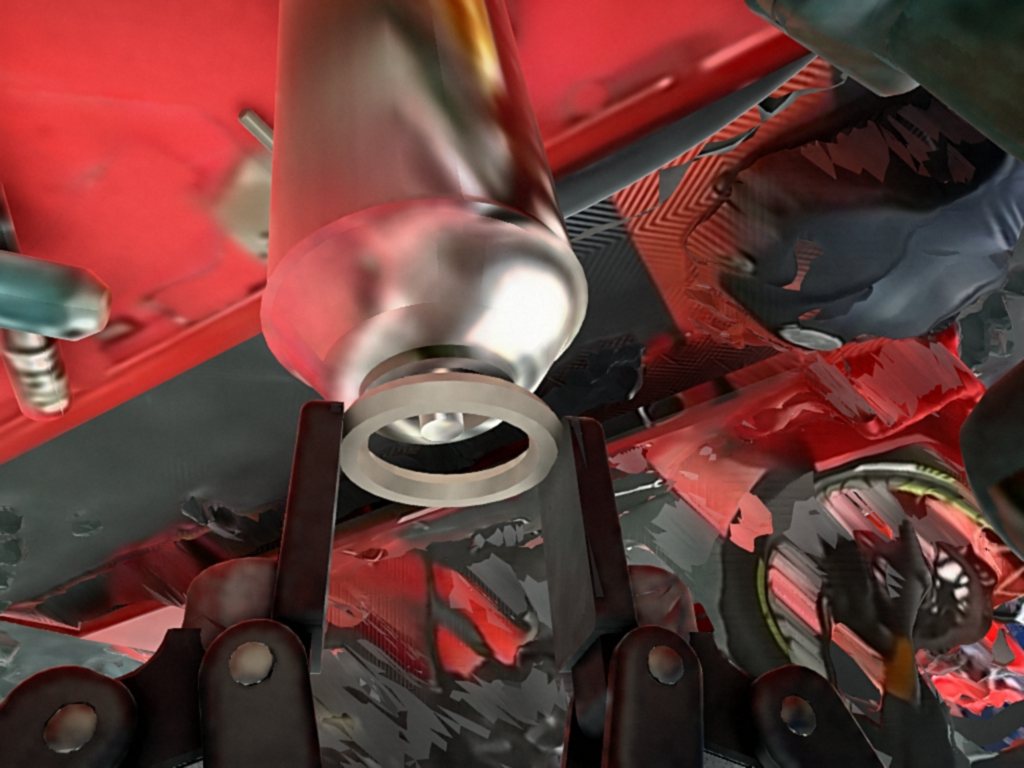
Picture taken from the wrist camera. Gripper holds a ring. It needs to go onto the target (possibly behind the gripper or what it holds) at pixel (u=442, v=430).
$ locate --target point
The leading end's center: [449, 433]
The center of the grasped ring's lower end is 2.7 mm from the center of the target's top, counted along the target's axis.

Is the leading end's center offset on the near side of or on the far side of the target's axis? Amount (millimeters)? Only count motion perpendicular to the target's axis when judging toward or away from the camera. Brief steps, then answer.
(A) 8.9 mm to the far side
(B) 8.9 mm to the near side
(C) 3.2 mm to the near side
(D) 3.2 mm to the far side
Leading end at [449, 433], target at [442, 430]
Gap along the axis ≈ 2.7 mm
Pushed straight on, it lands at [447, 420]
Its miss has a component of 8.8 px to the near side
Scale that way ≈ 2.79 px/mm
Offset = 8.8 / 2.79 = 3.2 mm
Answer: C
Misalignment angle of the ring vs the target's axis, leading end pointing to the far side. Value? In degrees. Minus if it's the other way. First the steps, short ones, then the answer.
If it were straight, the ring would be seen about 60° from end-on
It's seen about 59° from end-on
Its back end leans 60 - 59 = 1° to the near side, so its leading end points to the far side
Answer: 1
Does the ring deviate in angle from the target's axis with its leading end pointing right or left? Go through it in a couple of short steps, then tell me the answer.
Leading end at [449, 433]
10 mm back along its center line: [449, 483]
If it were straight, that would be at [455, 483]
The difference has a component of 5.8 px left
At about 5.82 px/mm, that's 5.8 / 5.82 = 1.0 mm
Its back end leans asin(1.0 / 10) = 6° that way, so its leading end points right
Answer: right
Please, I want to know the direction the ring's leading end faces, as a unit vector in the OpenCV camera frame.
[-0.05, -0.82, 0.57]
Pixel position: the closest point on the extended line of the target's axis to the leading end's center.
[444, 443]
